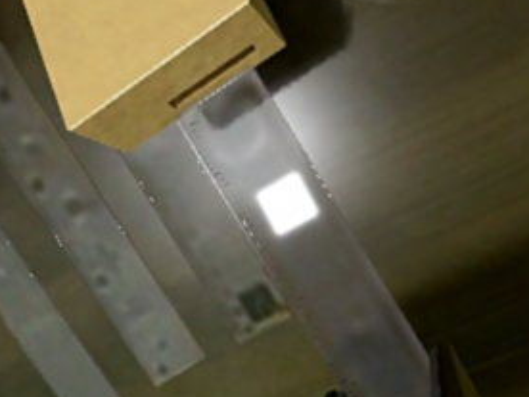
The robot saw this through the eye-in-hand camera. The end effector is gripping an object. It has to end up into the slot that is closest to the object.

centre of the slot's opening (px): (213, 77)
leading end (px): (212, 90)
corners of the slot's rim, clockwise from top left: (166, 103), (252, 43), (260, 51), (176, 109)
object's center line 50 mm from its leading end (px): (302, 238)
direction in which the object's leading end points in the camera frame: [-0.52, -0.86, -0.04]
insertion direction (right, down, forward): [-0.43, -0.85, 0.29]
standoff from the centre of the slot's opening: 3.4 mm
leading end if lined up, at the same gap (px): (217, 87)
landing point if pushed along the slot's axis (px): (208, 81)

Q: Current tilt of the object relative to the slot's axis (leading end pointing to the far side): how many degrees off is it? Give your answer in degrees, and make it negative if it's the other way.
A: -19

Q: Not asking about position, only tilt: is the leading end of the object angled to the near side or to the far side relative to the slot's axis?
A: near side

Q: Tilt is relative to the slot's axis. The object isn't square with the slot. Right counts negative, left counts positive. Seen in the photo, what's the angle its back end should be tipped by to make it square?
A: 6°

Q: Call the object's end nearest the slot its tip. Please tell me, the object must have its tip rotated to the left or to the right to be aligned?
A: To the right.
